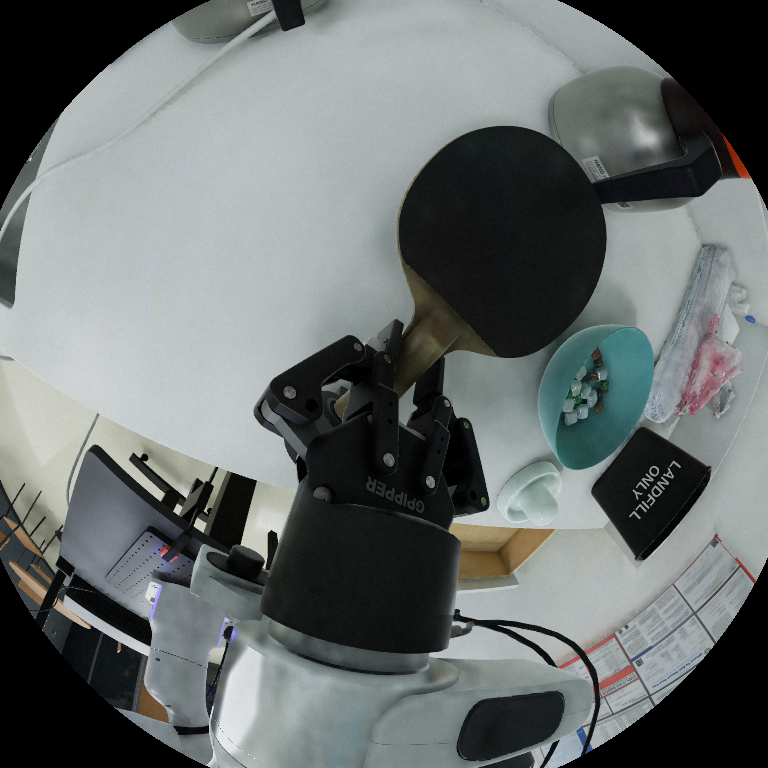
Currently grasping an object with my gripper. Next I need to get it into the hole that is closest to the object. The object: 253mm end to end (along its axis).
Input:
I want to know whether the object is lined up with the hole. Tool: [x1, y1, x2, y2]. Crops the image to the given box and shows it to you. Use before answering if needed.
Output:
[280, 260, 500, 480]
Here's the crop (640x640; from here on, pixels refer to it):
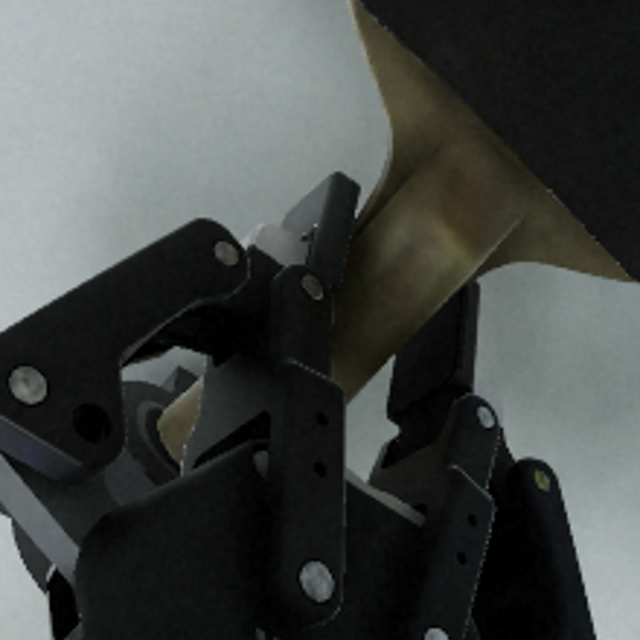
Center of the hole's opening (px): (203, 461)
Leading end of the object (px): (209, 463)
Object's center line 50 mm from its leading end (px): (348, 315)
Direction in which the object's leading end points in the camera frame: [-0.66, 0.71, 0.26]
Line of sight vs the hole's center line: 69 deg
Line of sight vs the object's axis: 65 deg
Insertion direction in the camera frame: [-0.67, 0.71, 0.20]
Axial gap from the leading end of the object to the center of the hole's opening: 4 mm
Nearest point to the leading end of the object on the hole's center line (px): (212, 451)
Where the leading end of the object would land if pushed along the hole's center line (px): (199, 473)
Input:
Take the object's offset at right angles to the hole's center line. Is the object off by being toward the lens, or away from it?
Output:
Toward the lens, 8 mm.
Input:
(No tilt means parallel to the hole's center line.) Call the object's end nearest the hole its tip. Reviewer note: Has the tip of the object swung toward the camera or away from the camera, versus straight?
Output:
The tip has swung 4° away from the camera.
